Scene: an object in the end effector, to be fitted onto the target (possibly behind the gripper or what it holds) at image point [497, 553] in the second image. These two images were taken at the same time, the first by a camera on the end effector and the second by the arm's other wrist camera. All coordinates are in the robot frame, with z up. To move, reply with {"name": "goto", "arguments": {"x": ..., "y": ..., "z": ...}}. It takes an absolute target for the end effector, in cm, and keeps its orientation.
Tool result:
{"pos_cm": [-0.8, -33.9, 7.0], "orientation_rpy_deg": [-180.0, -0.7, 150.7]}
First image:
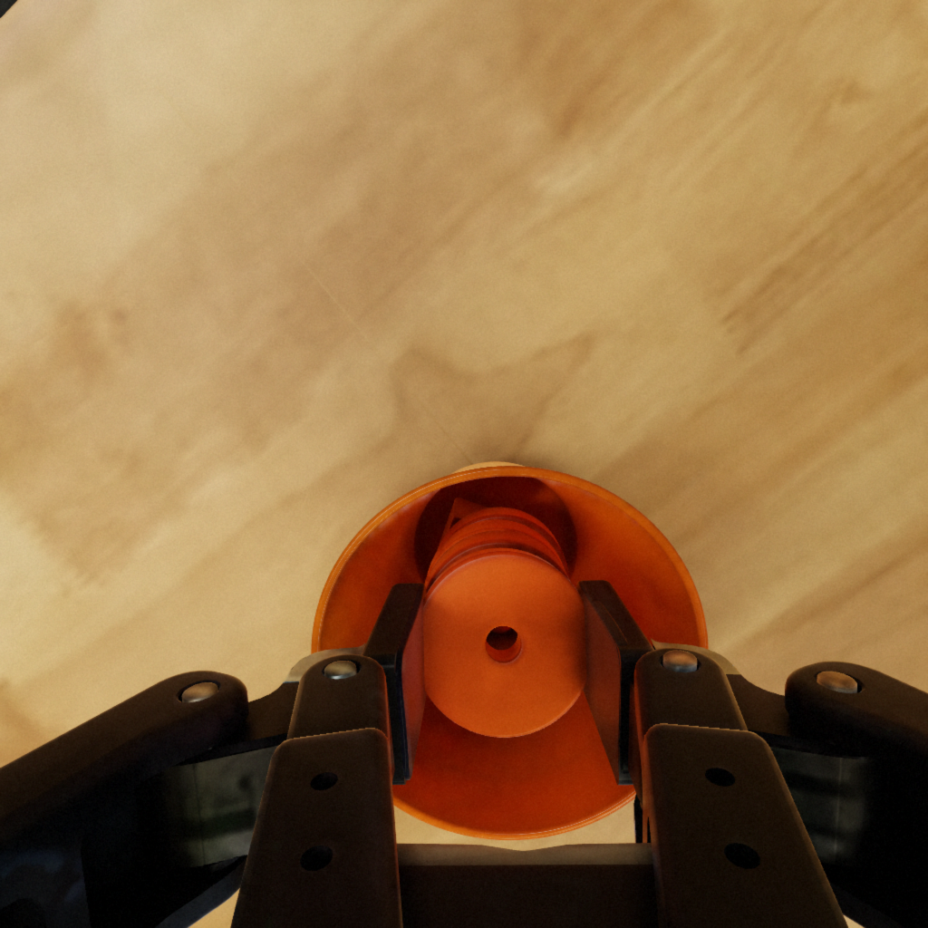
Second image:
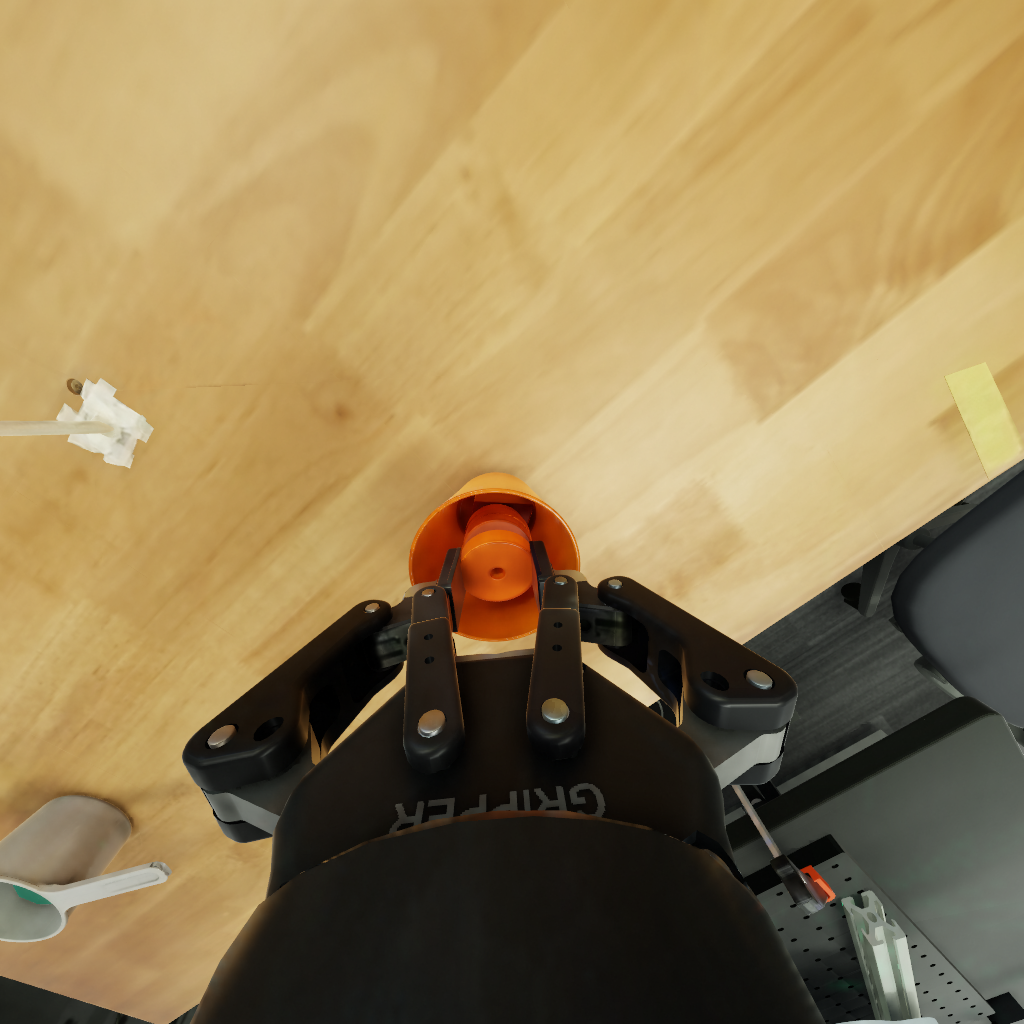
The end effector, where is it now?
[-0.8, -33.9, 7.0]
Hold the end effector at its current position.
{"name": "goto", "arguments": {"x": -0.8, "y": -33.9, "z": 7.0}}
